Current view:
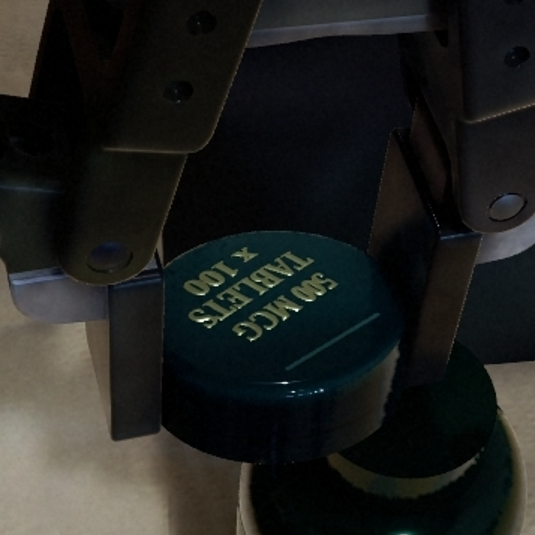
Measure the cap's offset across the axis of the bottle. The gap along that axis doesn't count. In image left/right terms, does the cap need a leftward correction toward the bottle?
No
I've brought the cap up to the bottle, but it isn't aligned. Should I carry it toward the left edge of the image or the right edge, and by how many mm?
The right edge, 20.2 mm
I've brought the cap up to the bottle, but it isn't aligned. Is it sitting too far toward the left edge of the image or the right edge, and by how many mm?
The left edge, 20.2 mm
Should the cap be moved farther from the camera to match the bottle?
Yes
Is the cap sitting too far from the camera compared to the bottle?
No
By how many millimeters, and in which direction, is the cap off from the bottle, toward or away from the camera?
4.4 mm toward the camera
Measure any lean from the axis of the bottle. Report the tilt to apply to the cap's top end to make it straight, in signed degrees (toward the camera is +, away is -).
+12°
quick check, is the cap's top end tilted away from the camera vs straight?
yes
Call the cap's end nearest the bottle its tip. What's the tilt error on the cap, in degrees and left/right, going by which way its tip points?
6° right
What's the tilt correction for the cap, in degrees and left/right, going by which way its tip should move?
6° left
